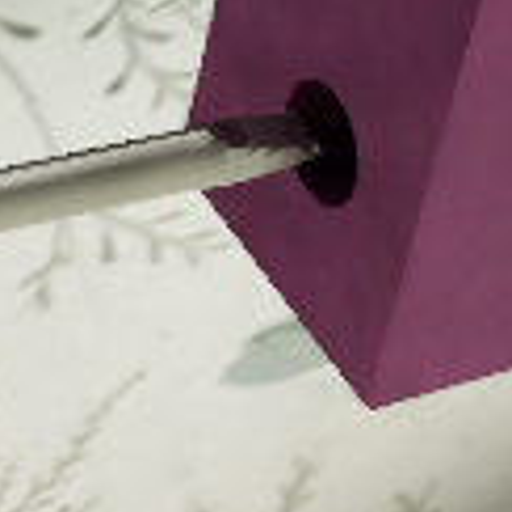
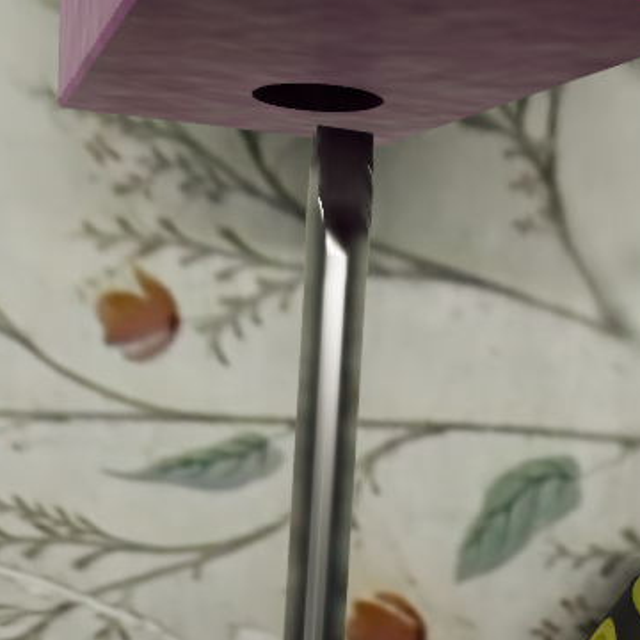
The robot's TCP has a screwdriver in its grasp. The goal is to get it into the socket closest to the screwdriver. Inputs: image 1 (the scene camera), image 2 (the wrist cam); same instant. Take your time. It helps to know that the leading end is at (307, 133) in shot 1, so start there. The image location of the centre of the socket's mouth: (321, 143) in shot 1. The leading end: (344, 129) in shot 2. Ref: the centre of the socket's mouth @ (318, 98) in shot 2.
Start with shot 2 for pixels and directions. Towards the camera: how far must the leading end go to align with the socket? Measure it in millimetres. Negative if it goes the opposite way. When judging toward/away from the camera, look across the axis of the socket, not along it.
-2
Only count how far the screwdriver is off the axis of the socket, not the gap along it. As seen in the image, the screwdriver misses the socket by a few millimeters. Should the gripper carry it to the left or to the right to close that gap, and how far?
To the left, 2 mm
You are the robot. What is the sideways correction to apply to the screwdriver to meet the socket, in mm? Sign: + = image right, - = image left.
-2 mm
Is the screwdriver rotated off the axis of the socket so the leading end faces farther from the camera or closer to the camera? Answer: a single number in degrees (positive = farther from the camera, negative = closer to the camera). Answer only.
1
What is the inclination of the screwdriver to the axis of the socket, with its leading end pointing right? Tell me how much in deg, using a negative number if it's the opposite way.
1
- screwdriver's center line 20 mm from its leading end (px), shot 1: (83, 182)
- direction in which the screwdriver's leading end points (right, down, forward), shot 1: [0.89, -0.15, 0.43]
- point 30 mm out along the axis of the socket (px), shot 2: (305, 475)
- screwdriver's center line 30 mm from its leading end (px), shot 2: (321, 515)
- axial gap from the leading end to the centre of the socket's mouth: 3 mm
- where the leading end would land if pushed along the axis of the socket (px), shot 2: (345, 94)
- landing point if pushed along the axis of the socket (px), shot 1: (336, 126)
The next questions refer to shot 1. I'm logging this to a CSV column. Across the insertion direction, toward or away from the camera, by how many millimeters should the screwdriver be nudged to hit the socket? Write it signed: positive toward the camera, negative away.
-3
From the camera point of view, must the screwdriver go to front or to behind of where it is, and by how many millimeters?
To behind, 3 mm
